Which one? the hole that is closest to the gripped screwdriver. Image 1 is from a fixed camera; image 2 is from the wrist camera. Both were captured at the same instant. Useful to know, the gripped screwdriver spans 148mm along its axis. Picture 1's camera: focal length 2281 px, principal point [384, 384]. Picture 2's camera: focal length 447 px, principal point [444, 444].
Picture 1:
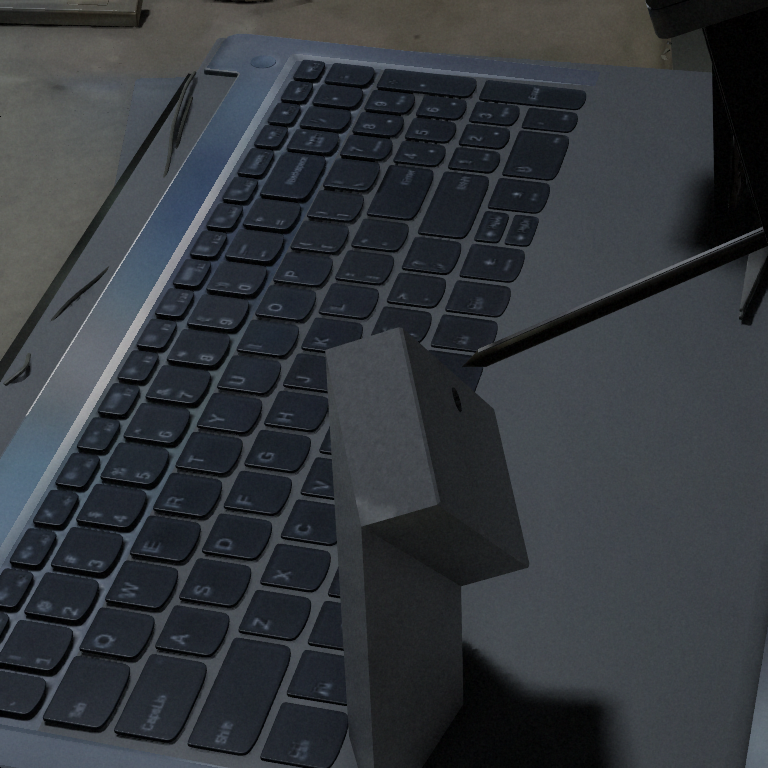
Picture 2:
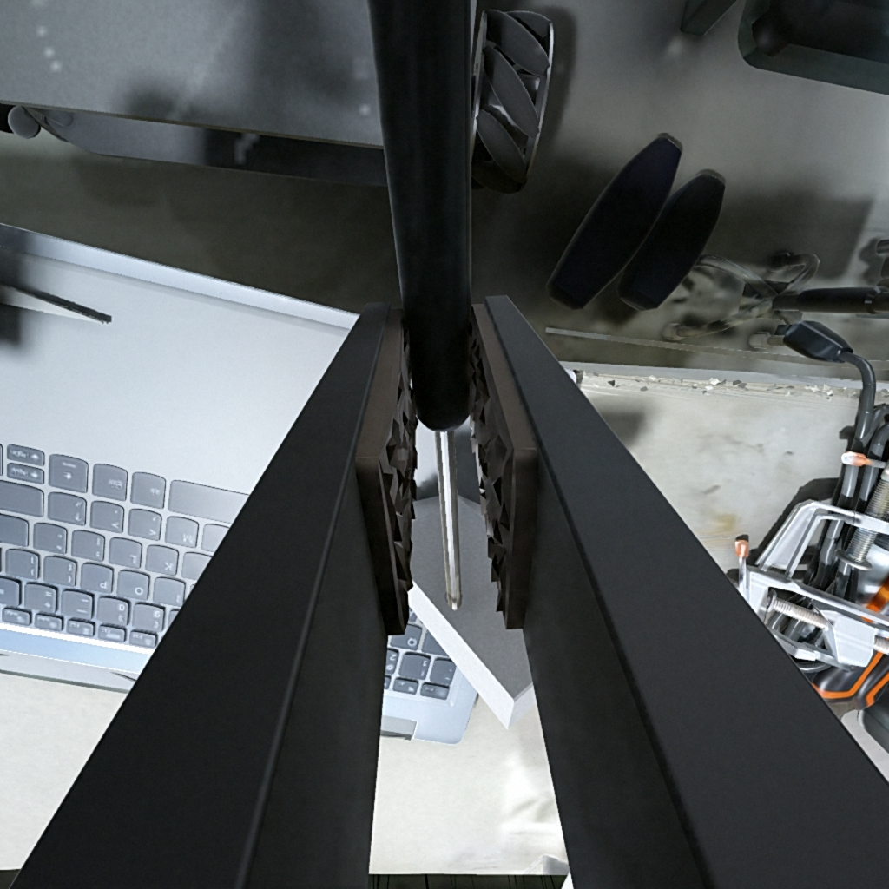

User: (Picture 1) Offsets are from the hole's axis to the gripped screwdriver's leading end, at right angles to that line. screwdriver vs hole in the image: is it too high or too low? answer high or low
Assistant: high

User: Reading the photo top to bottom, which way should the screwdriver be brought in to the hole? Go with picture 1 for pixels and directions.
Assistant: Toward the bottom

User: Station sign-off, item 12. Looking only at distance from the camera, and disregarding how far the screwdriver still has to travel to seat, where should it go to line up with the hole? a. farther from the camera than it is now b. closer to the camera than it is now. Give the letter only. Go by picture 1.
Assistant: a

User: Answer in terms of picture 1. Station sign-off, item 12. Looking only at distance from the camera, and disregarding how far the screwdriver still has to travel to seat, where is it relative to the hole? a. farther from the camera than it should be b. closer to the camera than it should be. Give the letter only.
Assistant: b

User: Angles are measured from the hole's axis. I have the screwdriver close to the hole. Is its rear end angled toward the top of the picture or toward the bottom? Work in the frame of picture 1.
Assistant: Top
